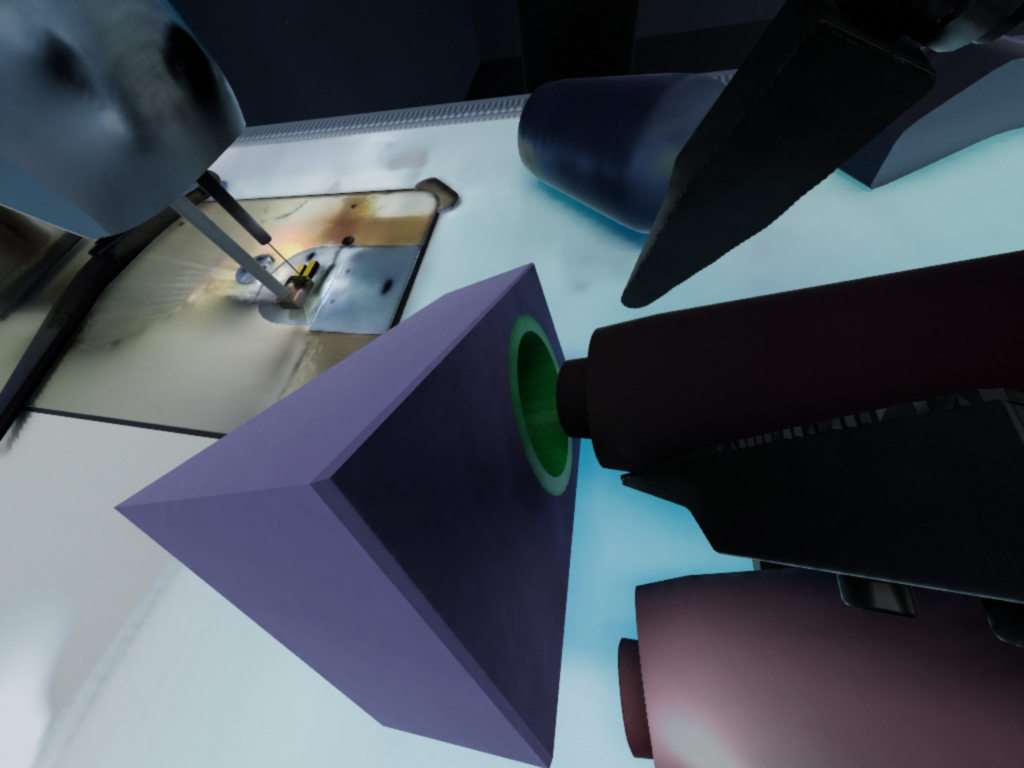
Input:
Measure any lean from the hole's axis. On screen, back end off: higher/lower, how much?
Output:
Lower, 7.9°

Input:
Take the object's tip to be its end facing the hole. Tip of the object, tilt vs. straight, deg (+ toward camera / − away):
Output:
-4.7°
